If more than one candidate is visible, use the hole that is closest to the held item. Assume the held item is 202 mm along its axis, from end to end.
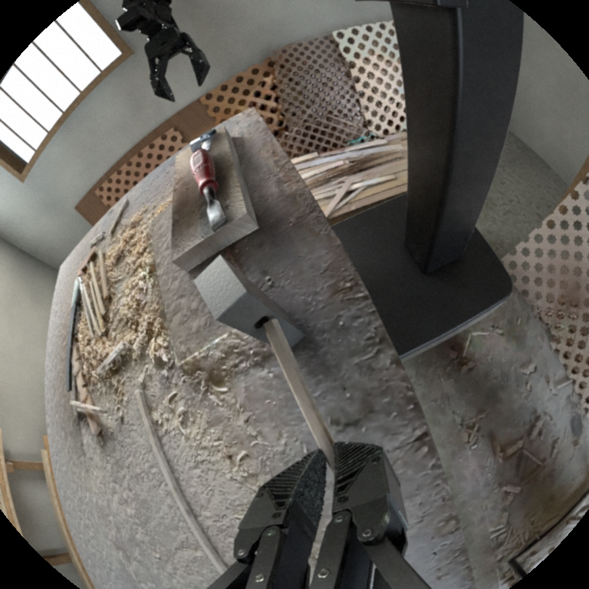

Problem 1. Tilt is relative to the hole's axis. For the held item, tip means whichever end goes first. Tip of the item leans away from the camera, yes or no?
No

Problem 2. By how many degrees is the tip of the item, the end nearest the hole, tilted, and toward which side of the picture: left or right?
13° to the right

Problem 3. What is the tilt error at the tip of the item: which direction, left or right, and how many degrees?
Right, 13°

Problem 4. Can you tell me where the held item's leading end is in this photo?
(269, 322)

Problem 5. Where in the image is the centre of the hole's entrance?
(261, 322)

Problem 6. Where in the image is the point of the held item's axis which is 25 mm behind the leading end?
(284, 355)

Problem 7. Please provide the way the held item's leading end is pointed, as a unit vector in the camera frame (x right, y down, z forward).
[-0.42, -0.85, 0.31]

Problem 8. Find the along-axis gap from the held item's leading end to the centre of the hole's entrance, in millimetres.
3 mm

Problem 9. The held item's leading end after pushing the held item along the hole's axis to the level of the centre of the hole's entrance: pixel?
(267, 319)

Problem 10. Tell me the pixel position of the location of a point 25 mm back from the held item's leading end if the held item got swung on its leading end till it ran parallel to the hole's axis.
(290, 349)
